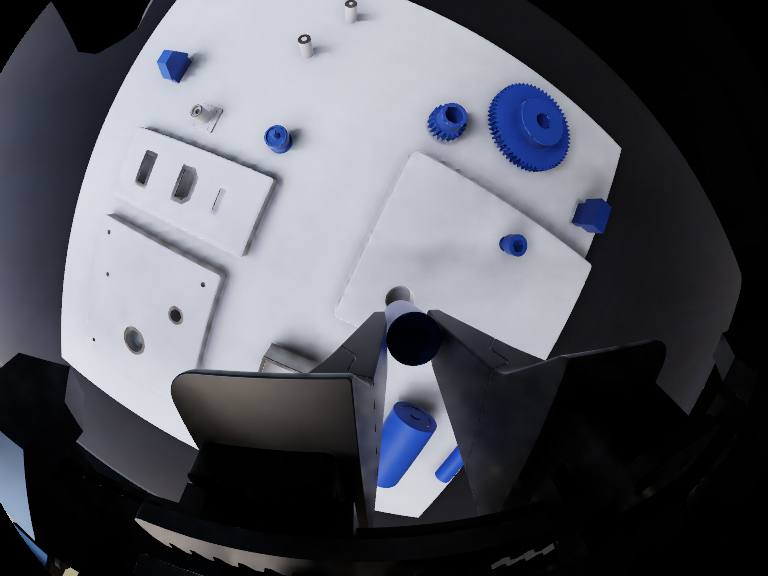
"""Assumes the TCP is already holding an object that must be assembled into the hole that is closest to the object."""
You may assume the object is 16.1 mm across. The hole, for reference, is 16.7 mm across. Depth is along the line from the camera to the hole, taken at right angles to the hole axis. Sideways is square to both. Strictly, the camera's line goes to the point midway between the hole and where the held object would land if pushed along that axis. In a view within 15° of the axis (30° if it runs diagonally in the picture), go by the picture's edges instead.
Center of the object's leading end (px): [400, 318]
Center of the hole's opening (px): [400, 300]
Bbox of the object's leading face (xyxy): [382, 300, 418, 335]
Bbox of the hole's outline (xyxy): [385, 286, 414, 314]
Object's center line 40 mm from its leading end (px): [410, 334]
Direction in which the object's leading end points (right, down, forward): [-0.02, -0.03, 1.00]
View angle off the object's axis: 9 deg
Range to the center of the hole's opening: 17.3 cm
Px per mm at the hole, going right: 1.7
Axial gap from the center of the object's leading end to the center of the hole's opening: 38.6 mm
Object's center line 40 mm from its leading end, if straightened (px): [419, 354]
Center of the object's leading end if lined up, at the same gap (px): [413, 321]
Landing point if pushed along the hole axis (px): [390, 297]
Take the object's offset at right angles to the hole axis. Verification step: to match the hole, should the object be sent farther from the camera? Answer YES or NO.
YES
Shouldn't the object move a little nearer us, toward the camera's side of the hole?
No
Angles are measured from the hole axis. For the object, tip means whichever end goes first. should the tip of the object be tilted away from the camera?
no
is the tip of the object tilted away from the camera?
yes
